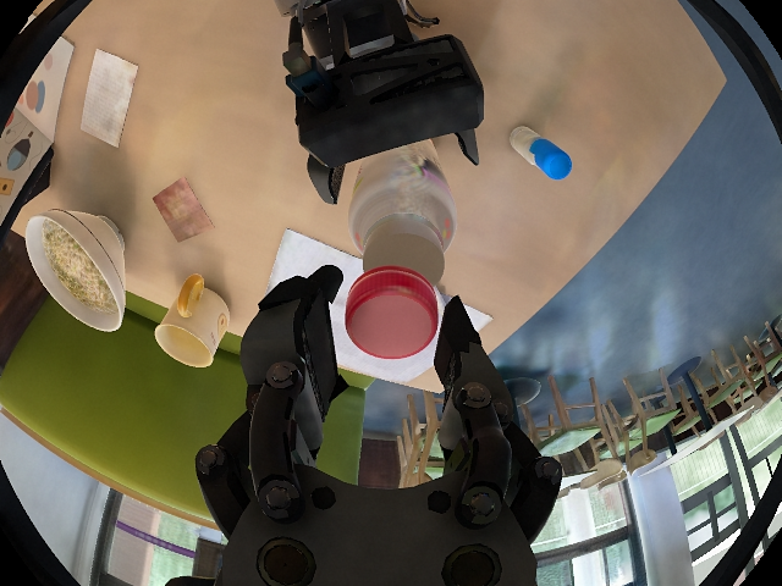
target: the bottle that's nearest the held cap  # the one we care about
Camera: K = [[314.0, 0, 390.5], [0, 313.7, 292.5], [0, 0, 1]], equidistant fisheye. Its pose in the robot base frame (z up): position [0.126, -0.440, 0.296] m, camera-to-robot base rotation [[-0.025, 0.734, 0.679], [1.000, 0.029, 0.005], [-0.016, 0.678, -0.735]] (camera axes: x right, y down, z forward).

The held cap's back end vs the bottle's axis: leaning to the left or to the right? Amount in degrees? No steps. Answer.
0°

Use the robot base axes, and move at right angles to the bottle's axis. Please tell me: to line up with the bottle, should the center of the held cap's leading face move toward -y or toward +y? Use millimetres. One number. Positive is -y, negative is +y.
-4.9

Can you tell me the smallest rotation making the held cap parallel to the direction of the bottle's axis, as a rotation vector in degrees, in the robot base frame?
[0, 9, 0]

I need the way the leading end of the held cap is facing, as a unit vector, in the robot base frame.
[0.16, 0.00, -0.99]

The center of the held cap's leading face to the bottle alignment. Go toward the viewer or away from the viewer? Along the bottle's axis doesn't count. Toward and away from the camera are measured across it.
toward

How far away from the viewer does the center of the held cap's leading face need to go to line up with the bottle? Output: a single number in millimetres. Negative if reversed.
-13.9

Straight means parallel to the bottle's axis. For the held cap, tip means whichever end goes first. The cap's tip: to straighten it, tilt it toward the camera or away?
Toward, by 9°.
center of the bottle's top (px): (403, 268)
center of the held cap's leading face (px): (391, 304)
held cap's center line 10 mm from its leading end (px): (391, 317)
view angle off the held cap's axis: 35°
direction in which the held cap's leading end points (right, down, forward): [0.02, -0.55, 0.84]
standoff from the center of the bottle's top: 8.9 mm
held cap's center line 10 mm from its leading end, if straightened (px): (391, 320)
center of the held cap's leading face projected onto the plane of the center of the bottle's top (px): (392, 291)
